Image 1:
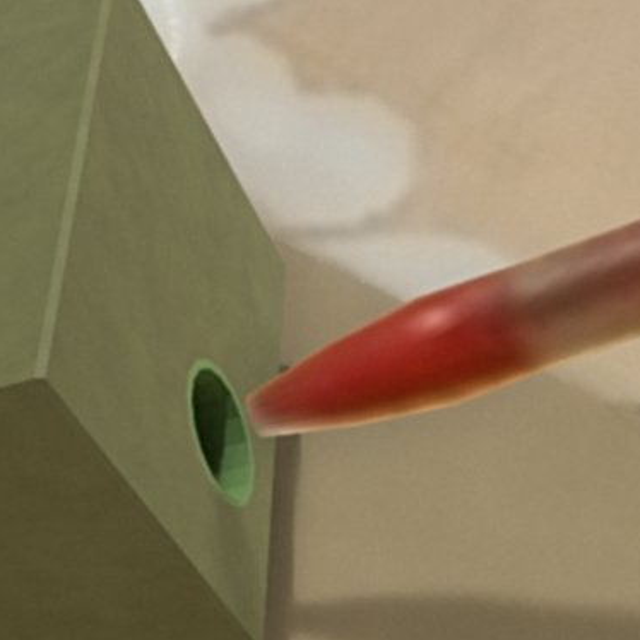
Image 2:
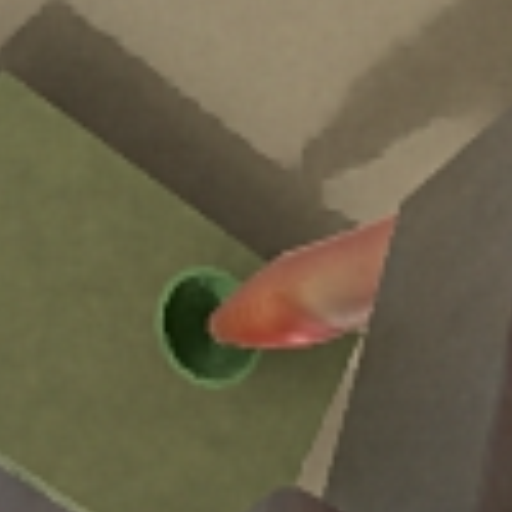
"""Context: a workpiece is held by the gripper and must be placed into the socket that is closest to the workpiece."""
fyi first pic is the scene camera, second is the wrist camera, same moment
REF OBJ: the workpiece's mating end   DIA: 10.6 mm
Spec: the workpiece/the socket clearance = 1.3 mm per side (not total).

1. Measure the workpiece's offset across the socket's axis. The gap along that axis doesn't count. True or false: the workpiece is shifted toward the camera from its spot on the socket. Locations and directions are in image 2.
True
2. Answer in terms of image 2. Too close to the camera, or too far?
Too close.
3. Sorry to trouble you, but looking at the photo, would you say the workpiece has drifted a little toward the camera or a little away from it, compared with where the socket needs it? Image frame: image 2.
toward
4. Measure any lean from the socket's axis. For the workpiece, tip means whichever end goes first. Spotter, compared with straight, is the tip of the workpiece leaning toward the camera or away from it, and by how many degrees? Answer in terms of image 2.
Away from the camera, 5°
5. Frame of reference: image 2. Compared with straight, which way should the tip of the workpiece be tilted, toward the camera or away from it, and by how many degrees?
Toward the camera, 5°
